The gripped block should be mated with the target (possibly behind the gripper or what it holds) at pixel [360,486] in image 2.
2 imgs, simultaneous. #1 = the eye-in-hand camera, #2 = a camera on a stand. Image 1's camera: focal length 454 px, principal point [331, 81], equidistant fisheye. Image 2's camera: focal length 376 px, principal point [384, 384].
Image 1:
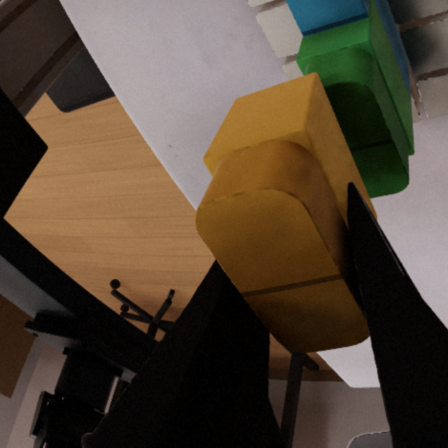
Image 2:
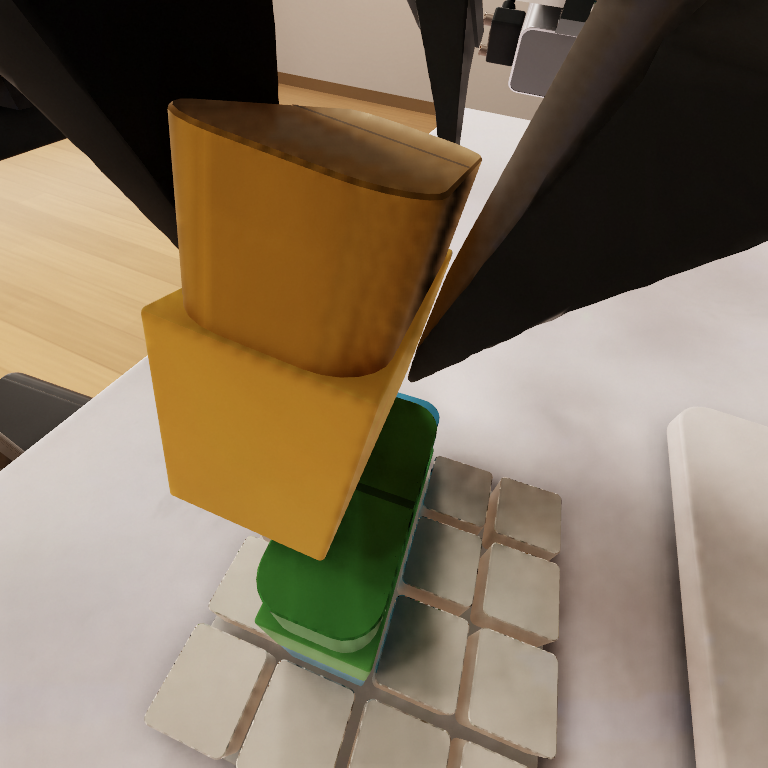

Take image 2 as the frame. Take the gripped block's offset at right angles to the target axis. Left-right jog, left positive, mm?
-9 mm

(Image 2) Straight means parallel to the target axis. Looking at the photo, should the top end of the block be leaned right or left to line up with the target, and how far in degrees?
Left, 12°

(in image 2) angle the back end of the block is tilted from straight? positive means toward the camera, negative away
-8°

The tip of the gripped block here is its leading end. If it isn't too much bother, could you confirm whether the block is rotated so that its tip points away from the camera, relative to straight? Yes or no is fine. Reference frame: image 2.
No

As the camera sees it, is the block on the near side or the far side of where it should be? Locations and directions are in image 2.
the far side

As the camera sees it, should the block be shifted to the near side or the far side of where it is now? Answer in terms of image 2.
the near side

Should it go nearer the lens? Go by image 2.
Yes
